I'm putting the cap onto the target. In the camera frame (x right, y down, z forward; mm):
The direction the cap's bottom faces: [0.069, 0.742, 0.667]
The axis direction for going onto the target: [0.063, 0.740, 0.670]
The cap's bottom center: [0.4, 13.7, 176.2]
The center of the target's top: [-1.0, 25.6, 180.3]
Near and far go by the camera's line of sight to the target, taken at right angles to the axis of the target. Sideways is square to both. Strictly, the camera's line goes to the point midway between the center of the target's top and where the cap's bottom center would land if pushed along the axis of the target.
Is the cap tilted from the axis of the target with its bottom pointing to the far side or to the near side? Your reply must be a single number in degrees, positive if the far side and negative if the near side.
0
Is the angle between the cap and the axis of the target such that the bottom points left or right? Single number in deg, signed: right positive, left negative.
0
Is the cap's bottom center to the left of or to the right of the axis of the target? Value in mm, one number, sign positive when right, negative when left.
2.6
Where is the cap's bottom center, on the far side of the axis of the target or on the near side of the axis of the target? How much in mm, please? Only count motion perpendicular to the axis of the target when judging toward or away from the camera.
far side, 4.8 mm
